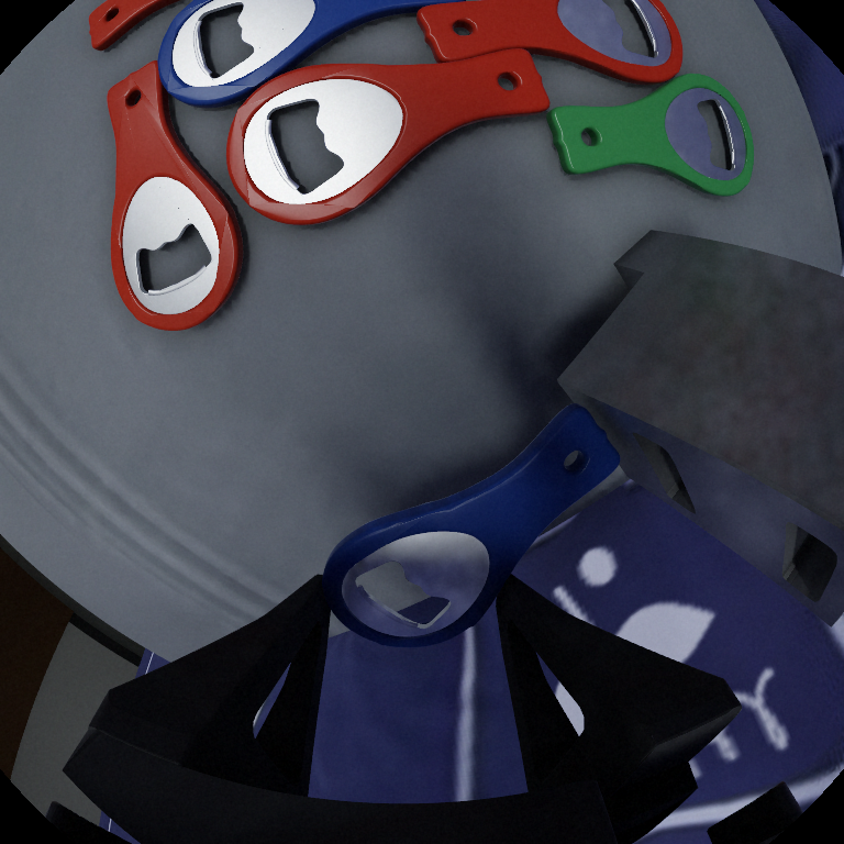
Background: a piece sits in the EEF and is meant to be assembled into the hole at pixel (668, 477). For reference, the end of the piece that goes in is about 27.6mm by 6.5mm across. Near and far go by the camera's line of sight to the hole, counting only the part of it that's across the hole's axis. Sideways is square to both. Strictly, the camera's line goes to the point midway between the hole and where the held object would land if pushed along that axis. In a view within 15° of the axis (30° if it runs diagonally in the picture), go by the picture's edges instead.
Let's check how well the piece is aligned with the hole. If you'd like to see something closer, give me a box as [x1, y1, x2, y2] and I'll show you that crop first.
[280, 260, 760, 740]
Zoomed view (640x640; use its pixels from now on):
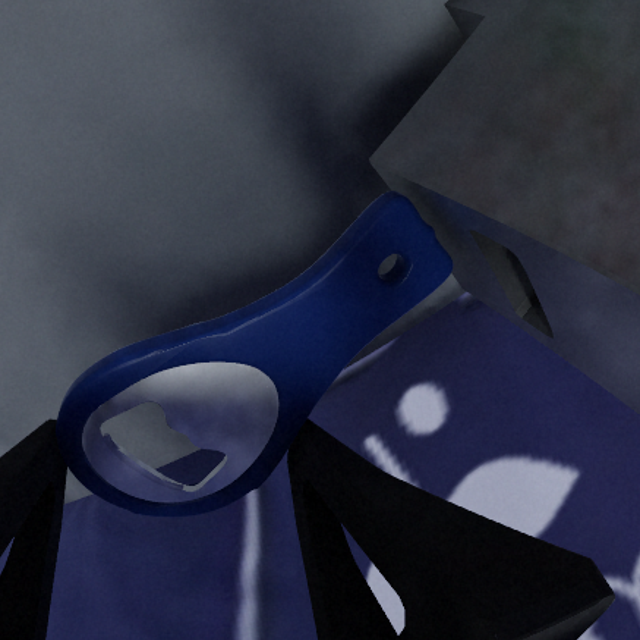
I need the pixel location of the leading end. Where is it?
[429, 225]
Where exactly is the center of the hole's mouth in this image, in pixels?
[517, 289]
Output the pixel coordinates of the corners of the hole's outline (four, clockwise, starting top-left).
[466, 226], [516, 252], [557, 342], [517, 315]
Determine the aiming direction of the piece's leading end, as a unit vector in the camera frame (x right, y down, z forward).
[0.72, -0.67, -0.17]
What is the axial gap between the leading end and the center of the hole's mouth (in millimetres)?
1.7 mm
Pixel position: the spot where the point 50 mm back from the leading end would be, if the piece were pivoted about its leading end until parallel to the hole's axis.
[255, 411]
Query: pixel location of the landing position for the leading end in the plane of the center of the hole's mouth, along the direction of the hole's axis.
[434, 218]
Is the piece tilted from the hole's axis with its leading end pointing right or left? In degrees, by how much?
right, 7°
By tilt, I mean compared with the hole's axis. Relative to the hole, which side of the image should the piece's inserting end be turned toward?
Left
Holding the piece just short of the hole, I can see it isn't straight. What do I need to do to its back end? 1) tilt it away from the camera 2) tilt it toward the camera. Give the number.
2
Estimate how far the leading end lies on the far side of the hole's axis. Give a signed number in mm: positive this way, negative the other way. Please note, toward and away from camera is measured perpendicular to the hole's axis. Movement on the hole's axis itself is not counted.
+1.2
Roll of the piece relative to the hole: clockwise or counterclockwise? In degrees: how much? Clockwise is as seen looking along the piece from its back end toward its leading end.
counterclockwise, 11°
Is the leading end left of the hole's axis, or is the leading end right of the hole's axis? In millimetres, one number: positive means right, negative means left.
-21.6
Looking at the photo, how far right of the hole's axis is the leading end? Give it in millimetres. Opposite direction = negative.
-21.6
